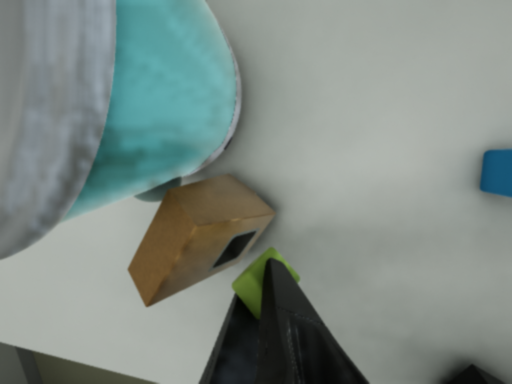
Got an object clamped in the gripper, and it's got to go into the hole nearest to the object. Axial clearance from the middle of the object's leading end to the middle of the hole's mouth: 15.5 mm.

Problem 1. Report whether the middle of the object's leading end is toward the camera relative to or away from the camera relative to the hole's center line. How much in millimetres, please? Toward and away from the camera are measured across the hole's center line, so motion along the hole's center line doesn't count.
Can't tell exactly from this view: probably between 13 mm toward and 3 mm toward. A closer look or another angle would help.
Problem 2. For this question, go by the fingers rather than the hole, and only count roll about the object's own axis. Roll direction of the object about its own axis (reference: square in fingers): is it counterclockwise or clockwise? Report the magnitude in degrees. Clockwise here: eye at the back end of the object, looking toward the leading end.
Counterclockwise, 15°
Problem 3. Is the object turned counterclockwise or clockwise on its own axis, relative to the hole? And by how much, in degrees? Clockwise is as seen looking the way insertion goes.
Counterclockwise, 23°
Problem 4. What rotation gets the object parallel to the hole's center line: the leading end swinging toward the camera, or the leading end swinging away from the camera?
Away
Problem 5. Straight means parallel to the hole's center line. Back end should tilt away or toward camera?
toward
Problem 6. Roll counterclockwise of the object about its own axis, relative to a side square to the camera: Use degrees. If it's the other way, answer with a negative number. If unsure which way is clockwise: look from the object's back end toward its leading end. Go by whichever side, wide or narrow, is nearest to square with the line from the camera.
-31
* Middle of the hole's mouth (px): (235, 248)
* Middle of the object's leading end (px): (250, 264)
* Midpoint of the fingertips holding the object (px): (259, 275)
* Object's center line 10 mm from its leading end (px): (261, 277)
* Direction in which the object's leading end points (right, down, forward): [-0.67, -0.71, 0.20]
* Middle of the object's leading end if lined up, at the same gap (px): (251, 266)
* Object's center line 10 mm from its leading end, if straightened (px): (261, 277)
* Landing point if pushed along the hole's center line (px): (235, 246)
